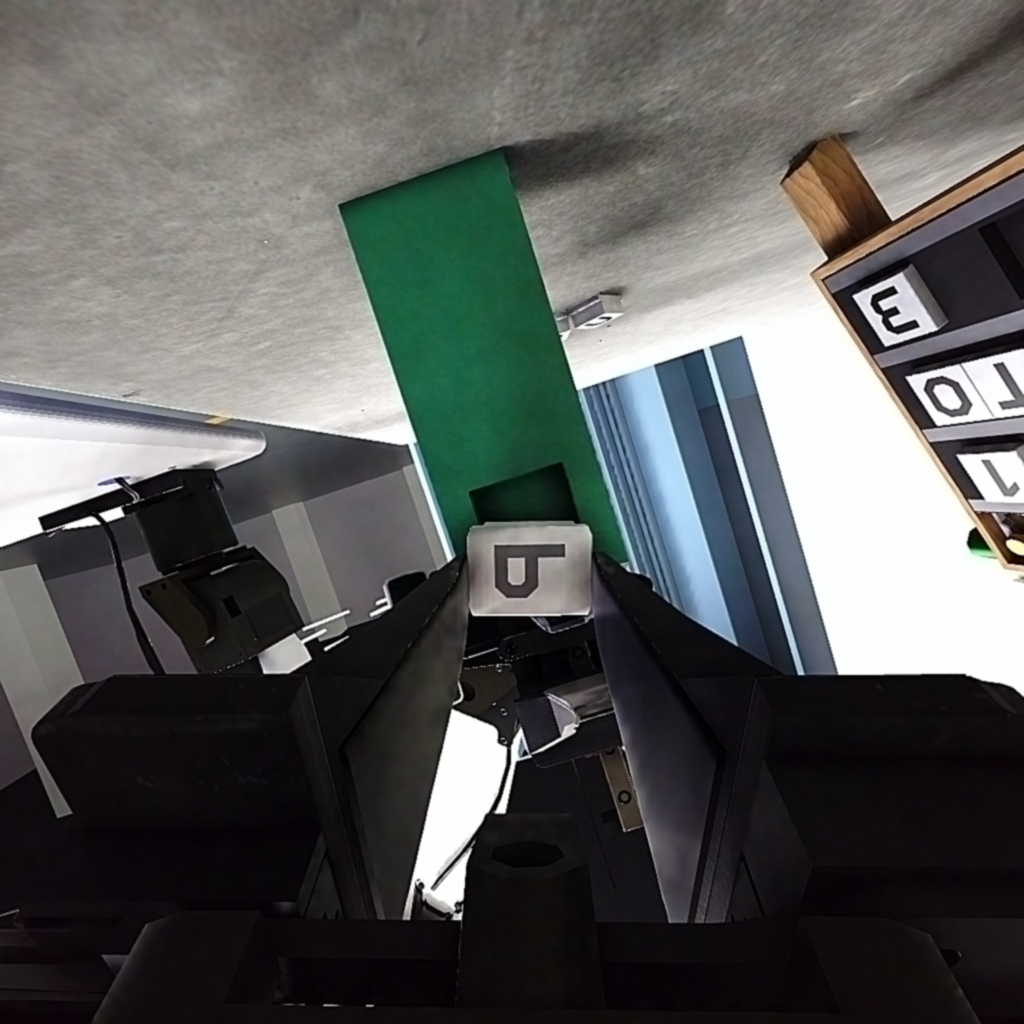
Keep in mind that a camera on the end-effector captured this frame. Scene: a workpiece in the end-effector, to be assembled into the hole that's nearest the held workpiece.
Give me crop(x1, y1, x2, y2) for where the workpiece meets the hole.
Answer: crop(340, 370, 720, 750)
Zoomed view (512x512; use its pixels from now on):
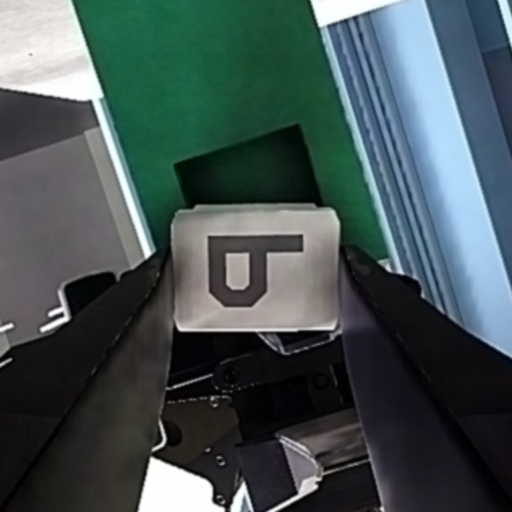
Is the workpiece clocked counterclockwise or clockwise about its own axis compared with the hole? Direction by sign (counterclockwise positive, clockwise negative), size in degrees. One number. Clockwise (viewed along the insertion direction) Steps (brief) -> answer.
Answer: Across its leading end, its midline runs from (196, 260) to (315, 259)
Matched to the hole, that would run from (199, 277) to (312, 242)
So it's rolled about 17° clockwise
Answer: -17
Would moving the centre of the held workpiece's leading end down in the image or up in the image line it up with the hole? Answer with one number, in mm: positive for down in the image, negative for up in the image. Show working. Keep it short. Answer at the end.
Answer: Leading end at (255, 260), hole at (255, 204)
Gap along the axis ≈ 3.8 mm
Pushed straight in, it lands at (255, 256)
Its miss has a component of 52.1 px down in the image
Scale that way ≈ 5.01 px/mm
Offset = 52.1 / 5.01 = 10.4 mm
Answer: -10.4
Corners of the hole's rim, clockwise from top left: (172, 164), (300, 122), (338, 244), (212, 284)
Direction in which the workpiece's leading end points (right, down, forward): [0.03, -0.09, 1.00]
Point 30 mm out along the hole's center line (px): (257, 225)
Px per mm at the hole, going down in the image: 5.0
